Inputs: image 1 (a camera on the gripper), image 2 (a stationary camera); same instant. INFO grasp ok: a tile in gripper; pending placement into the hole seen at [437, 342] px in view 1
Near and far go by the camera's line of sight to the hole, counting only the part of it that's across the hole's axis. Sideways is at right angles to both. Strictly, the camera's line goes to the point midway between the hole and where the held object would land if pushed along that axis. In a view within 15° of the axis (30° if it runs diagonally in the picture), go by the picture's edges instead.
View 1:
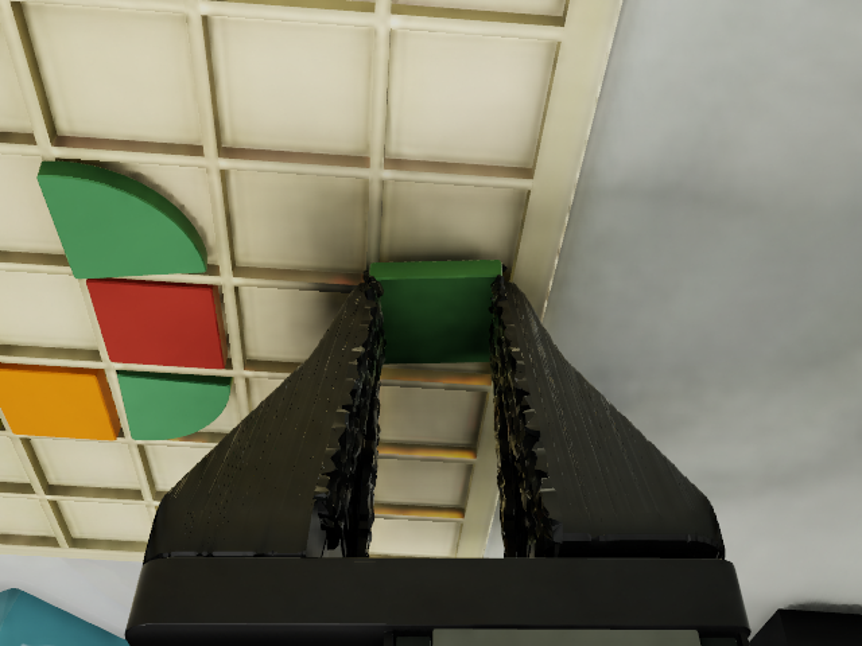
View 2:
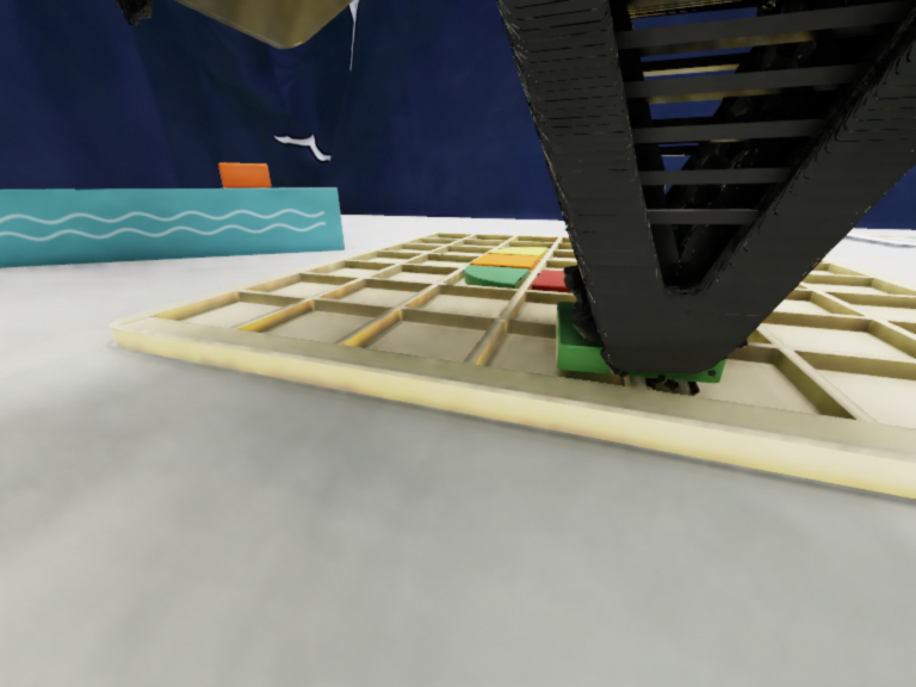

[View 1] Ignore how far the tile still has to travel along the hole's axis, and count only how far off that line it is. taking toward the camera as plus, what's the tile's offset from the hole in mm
+13 mm

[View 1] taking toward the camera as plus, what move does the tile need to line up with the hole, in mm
-13 mm

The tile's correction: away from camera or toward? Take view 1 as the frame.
Away from the camera.

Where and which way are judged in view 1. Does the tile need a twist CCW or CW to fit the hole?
It needs a 6° twist CW.
